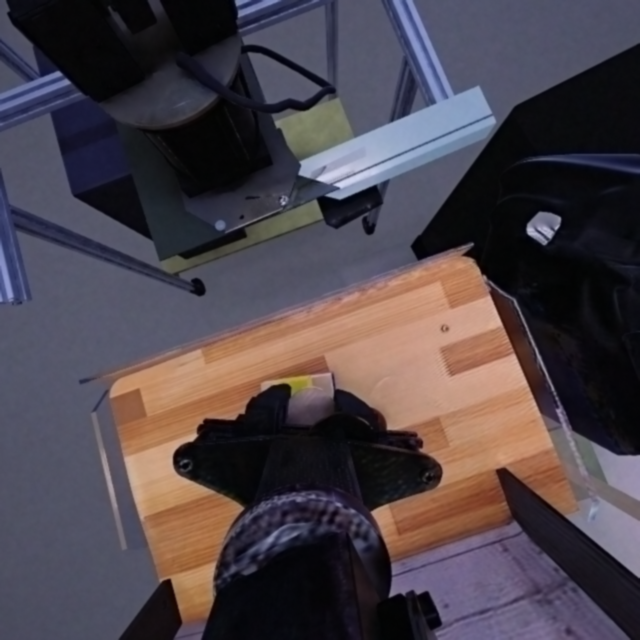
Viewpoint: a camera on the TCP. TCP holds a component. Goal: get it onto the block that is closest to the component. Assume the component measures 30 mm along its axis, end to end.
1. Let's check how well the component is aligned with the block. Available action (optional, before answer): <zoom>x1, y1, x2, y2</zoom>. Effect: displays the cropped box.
<zoom>230, 360, 360, 490</zoom>
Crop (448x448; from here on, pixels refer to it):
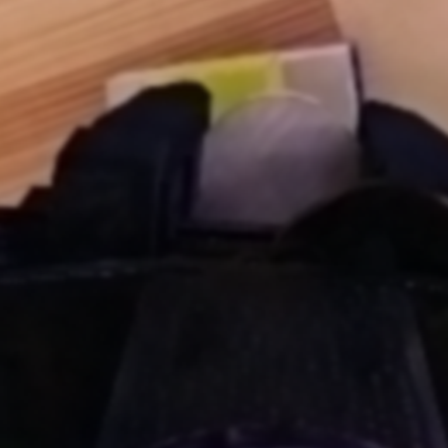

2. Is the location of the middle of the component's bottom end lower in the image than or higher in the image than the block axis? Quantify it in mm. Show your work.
Leading end at (277, 169), block at (212, 141)
Gap along the axis ≈ 23.5 mm
Pushed straight on, it lands at (288, 145)
Its miss has a component of 2.8 px toward the bottom of the picture
Scale that way ≈ 4.79 px/mm
Offset = 2.8 / 4.79 = 0.6 mm
So: 0.6 mm lower

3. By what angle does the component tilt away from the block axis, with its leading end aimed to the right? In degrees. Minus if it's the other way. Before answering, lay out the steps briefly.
Leading end at (277, 169)
30 mm back along its center line: (278, 188)
If it were straight, that would be at (259, 210)
The difference has a component of 19.4 px to the right
At about 6.24 px/mm, that's 19.4 / 6.24 = 3.1 mm
Its back end leans asin(3.1 / 30) = 6° that way, so its leading end points to the left
So: -6

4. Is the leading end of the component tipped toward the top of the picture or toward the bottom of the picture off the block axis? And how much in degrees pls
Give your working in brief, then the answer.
Leading end at (277, 169)
30 mm back along its center line: (278, 188)
If it were straight, that would be at (259, 210)
The difference has a component of 21.0 px toward the top of the picture
At about 6.44 px/mm, that's 21.0 / 6.44 = 3.3 mm
Its back end leans asin(3.3 / 30) = 6° that way, so its leading end points toward the bottom of the picture
So: 6 deg down
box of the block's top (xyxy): [139, 63, 287, 220]
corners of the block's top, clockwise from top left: (139, 80), (269, 63), (287, 203), (156, 220)
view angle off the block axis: 14 deg
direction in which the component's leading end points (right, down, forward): [-0.04, 0.20, 0.98]
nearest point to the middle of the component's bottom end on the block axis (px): (192, 165)
